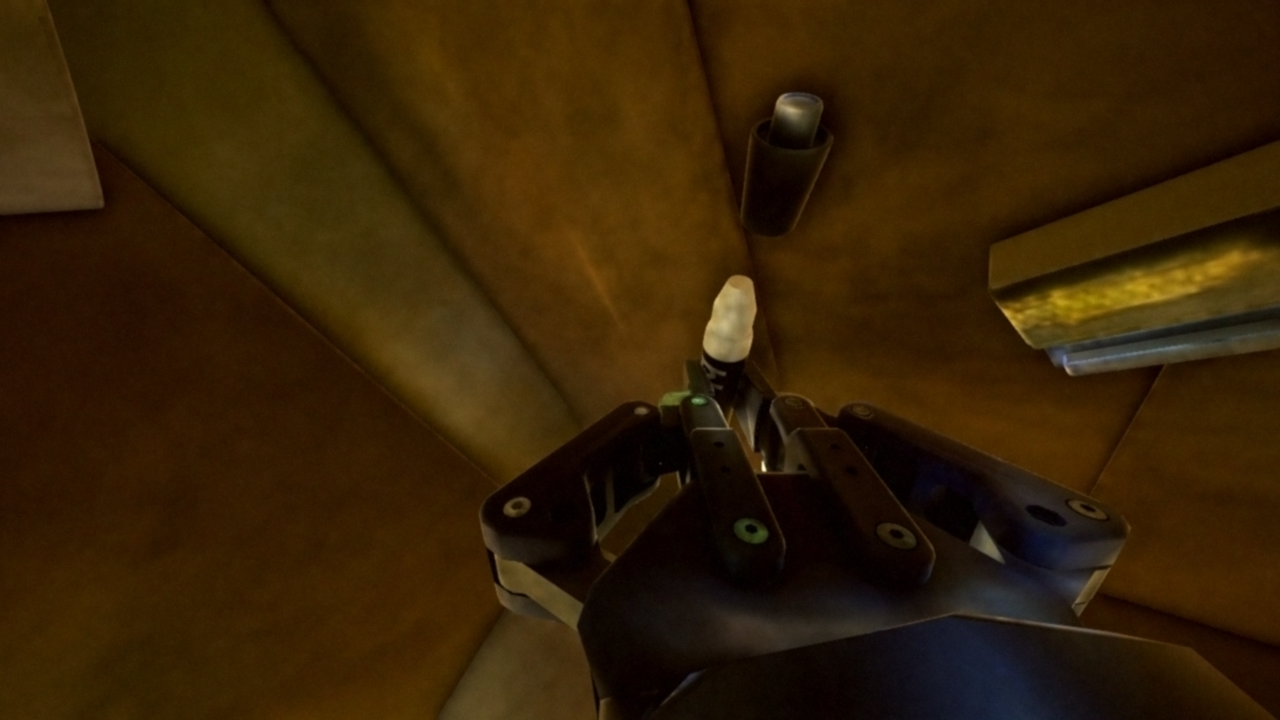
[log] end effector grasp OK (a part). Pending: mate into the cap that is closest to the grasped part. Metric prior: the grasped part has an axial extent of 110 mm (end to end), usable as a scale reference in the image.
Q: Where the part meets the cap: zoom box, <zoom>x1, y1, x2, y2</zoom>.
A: <zoom>680, 140, 940, 400</zoom>
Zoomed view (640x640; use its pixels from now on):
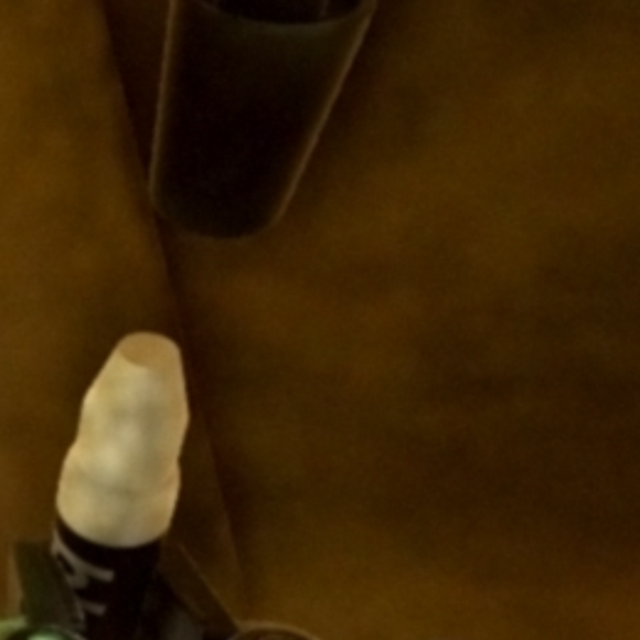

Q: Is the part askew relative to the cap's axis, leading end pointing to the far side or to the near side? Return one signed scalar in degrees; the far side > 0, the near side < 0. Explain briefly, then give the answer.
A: Leading end at (148, 350)
50 mm back along its center line: (92, 596)
If it were straight, that would be at (93, 570)
The difference has a component of 26.7 px to the near side
At about 4.75 px/mm, that's 26.7 / 4.75 = 5.6 mm
Its rear end leans asin(5.6 / 50) = 6° that way, so its leading end points to the far side
Final answer: +6

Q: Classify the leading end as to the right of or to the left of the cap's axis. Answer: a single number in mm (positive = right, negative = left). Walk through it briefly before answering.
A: Leading end at (148, 350), cap at (215, 197)
Gap along the axis ≈ 21.4 mm
Pushed straight in, it lands at (184, 208)
Its miss has a component of 27.6 px left
Scale that way ≈ 8.93 px/mm
Offset = 27.6 / 8.93 = 3.1 mm
Final answer: -3.1

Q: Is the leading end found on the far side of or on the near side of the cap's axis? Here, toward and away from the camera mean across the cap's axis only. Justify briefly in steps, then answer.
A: Leading end at (148, 350), cap at (215, 197)
Gap along the axis ≈ 21.4 mm
Pushed straight in, it lands at (184, 208)
Its miss has a component of 15.8 px to the near side
Scale that way ≈ 5.05 px/mm
Offset = 15.8 / 5.05 = 3.1 mm
Final answer: near side

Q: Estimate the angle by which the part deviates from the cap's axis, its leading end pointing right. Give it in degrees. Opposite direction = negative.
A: -1

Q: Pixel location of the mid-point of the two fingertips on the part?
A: (91, 589)

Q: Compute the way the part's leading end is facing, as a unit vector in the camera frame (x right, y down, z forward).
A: [0.01, -0.69, -0.72]

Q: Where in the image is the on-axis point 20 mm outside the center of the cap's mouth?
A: (178, 331)

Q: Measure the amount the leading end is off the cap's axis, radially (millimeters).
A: 4.4
